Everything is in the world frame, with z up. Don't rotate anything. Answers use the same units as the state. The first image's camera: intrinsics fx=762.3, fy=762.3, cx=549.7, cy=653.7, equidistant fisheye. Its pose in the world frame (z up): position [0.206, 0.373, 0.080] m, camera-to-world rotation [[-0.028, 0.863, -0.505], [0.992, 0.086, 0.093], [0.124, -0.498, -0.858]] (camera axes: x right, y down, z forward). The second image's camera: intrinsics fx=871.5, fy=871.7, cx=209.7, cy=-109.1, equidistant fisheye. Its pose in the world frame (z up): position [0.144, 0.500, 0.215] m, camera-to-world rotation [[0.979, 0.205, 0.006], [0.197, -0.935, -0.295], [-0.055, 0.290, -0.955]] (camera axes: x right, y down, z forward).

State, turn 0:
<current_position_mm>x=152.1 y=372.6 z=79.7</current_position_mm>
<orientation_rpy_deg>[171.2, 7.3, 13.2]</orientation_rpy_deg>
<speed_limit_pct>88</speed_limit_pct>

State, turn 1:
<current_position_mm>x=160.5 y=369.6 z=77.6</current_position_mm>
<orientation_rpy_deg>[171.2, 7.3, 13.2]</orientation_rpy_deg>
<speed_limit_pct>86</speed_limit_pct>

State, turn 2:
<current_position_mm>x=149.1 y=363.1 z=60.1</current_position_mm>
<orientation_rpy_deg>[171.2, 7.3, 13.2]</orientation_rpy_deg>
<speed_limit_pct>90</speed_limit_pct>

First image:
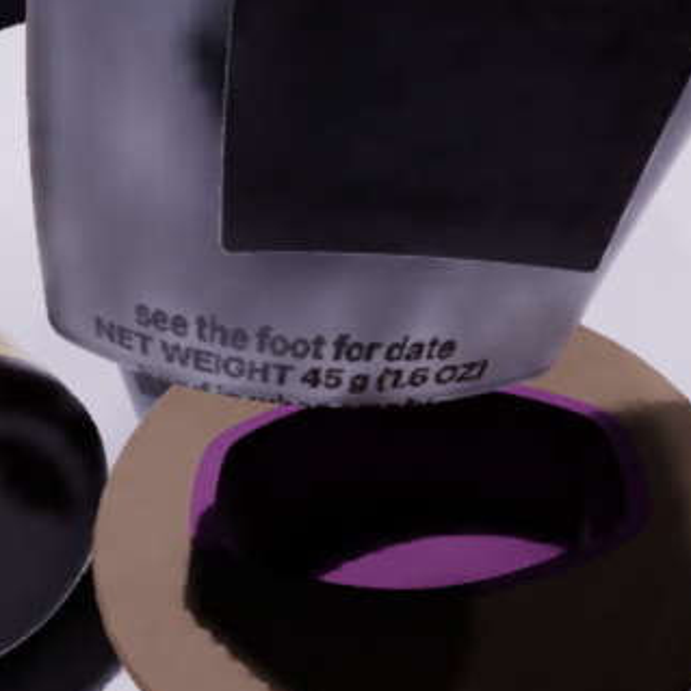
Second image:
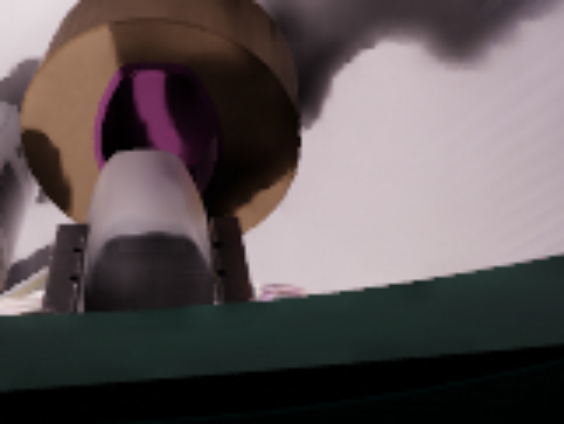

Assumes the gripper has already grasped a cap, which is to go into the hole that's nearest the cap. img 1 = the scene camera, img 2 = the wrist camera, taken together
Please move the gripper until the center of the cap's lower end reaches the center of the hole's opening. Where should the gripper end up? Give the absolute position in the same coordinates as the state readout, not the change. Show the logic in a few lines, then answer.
Now at x=149.1 y=363.1 z=60.1
Move by x=-1.4 y=9.6 z=-26.2
x: 149.1 - 1.4 = 147.7
y: 363.1 + 9.6 = 372.7
z: 60.1 - 26.2 = 33.9
Final answer: x=147.7 y=372.7 z=33.9

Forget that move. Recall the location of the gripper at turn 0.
x=152.1 y=372.6 z=79.7

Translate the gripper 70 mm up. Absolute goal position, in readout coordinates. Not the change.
x=149.1 y=363.1 z=130.1
